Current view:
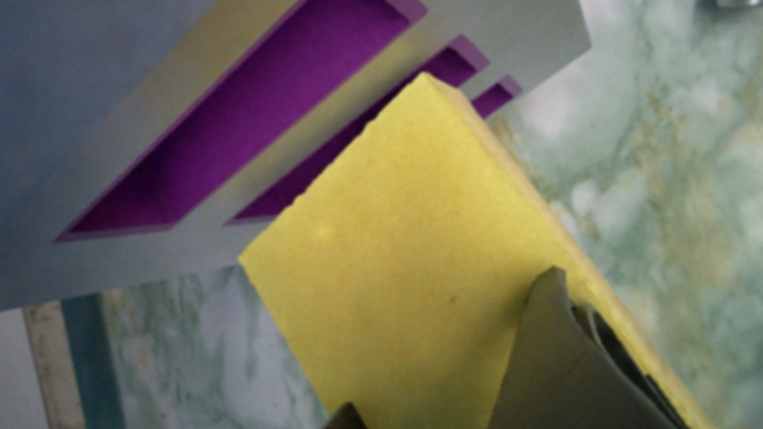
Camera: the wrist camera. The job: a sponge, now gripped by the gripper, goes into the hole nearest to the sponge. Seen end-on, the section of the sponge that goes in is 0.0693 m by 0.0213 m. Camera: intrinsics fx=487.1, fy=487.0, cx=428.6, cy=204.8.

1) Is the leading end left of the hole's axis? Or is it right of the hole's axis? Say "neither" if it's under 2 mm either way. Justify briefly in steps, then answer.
Leading end at (343, 173), hole at (353, 145)
Gap along the axis ≈ 5.5 mm
Pushed straight in, it lands at (333, 155)
Its miss has a component of 22.3 px left
Scale that way ≈ 3.97 px/mm
Offset = 22.3 / 3.97 = 5.6 mm
=> Left
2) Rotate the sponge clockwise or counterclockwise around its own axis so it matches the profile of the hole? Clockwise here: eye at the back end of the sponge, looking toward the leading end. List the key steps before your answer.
Across its leading end, its midline runs from (263, 250) to (442, 78)
Matched to the hole, that would run from (259, 251) to (445, 80)
So it's rolled about 3° counterclockwise
=> Clockwise
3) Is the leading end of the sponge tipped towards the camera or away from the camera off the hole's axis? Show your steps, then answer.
If it were straight, the sponge would be seen about 72° from end-on
It's seen about 69° from end-on
Its back end leans 72 - 69 = 3° towards the camera, so its leading end points away from the camera
=> Away
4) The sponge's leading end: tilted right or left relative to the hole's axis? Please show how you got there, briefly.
Leading end at (343, 173)
50 mm back along its center line: (457, 346)
If it were straight, that would be at (443, 354)
The difference has a component of 17.2 px right
At about 4.37 px/mm, that's 17.2 / 4.37 = 3.9 mm
Its back end leans asin(3.9 / 50) = 4° that way, so its leading end points left
=> Left
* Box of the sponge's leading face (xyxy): [233, 69, 459, 256]
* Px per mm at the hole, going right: 3.9
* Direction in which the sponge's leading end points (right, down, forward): [-0.56, -0.80, 0.22]
